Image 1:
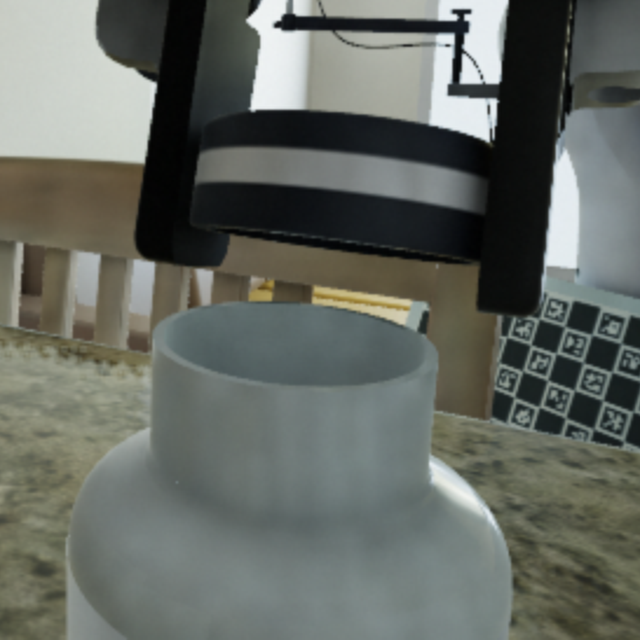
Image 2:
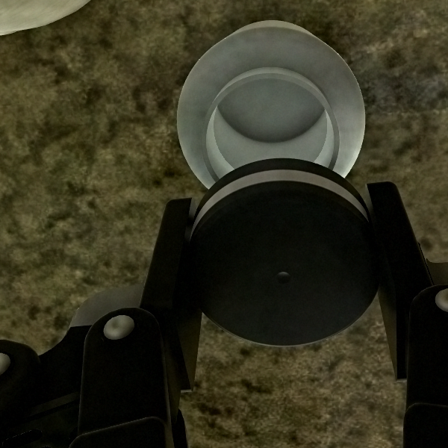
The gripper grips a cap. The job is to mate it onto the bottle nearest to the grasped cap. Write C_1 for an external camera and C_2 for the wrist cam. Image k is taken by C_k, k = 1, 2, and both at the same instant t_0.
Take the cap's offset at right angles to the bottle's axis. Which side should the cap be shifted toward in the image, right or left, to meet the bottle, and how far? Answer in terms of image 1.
Left, 4.6 mm
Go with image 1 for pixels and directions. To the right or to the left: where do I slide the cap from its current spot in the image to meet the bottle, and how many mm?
To the left, 4.6 mm
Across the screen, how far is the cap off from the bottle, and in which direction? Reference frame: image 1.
4.6 mm to the right
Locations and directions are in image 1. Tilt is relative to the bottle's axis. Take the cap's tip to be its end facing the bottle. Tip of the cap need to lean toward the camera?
No
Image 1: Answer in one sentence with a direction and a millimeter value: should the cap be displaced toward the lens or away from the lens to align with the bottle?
It should be displaced 19.2 mm toward the lens.
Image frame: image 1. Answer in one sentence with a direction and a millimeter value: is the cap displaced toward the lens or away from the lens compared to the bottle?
It is displaced 19.2 mm away from the lens.
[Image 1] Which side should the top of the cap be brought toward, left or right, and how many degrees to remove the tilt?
Left, 4.3°
